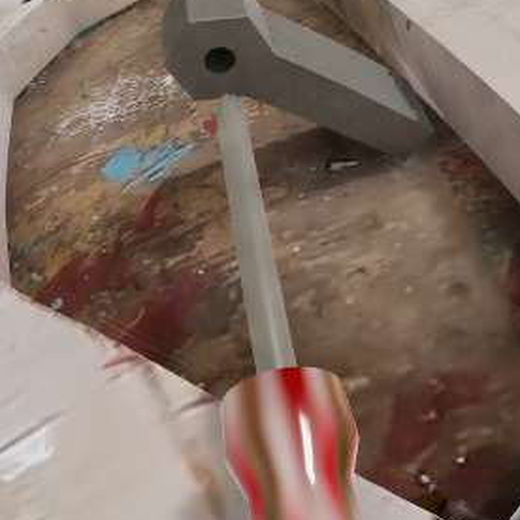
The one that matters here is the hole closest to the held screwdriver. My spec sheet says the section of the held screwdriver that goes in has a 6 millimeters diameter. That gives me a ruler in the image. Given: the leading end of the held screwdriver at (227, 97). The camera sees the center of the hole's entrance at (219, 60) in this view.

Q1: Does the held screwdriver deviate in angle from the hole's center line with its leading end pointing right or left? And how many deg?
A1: 0°
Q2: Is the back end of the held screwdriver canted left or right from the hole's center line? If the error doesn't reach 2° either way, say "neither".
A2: neither
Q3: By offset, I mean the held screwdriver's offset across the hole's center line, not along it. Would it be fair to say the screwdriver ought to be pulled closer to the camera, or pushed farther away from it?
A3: pushed
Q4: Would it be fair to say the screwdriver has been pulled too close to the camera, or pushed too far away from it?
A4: pulled
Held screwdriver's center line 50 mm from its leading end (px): (257, 271)
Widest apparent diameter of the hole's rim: 32 px
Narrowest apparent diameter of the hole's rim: 26 px
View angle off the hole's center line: 30°
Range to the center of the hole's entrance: 16.0 cm
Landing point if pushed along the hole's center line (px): (219, 51)
